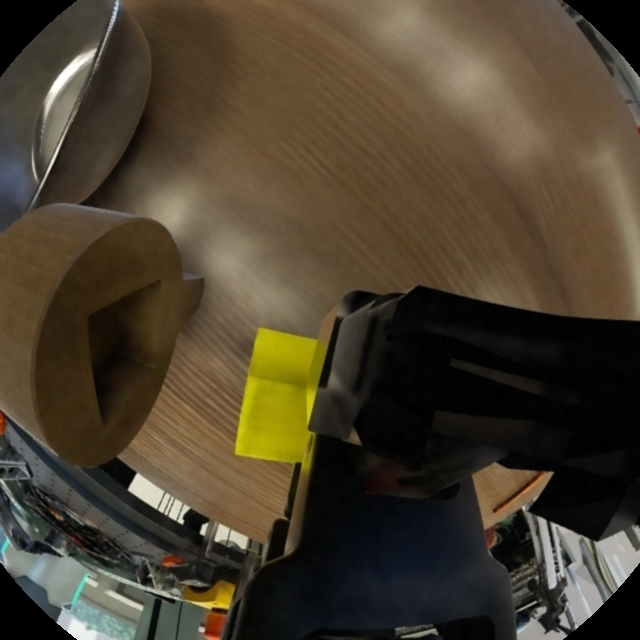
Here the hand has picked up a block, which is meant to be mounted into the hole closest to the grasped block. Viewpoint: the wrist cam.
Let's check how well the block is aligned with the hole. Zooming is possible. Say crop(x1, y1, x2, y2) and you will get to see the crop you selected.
crop(30, 170, 390, 530)
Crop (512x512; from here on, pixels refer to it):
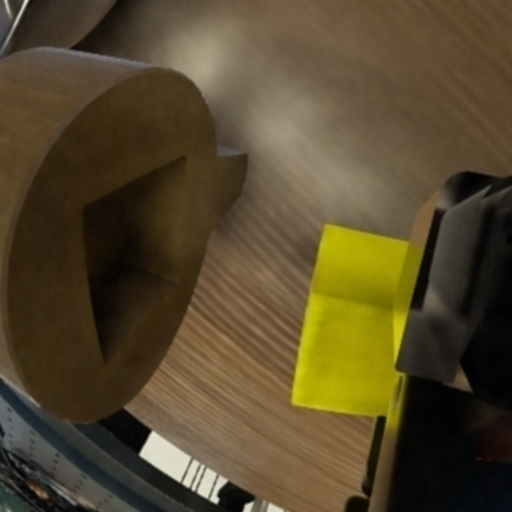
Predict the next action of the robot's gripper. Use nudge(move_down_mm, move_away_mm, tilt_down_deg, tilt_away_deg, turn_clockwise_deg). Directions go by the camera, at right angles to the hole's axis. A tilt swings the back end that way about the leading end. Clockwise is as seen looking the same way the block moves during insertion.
nudge(0.4, -18.4, 5, -5, 0)
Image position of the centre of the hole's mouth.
(141, 255)
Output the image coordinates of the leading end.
(305, 311)
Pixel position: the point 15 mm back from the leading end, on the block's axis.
(374, 324)
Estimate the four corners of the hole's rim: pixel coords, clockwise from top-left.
(80, 208), (186, 154), (179, 281), (104, 366)
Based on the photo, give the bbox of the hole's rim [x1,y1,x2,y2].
[80, 154, 186, 366]
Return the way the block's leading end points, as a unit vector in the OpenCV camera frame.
[-0.95, -0.23, -0.21]
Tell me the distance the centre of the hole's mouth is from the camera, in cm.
7.7 cm
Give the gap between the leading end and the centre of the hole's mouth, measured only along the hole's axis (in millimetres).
30.8 mm
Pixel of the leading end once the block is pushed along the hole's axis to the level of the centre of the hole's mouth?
(178, 268)
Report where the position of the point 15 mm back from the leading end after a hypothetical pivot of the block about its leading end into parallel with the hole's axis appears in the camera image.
(373, 330)
